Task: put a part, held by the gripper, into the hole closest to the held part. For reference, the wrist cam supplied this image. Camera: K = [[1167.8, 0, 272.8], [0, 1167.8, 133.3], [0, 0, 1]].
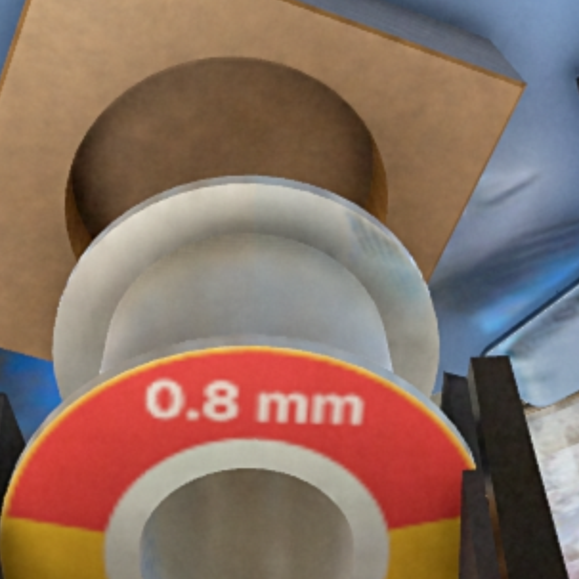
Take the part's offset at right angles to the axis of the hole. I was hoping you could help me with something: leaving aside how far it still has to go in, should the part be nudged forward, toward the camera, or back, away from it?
forward
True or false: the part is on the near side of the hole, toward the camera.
False
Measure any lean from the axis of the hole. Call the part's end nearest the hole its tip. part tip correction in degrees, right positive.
-3.8
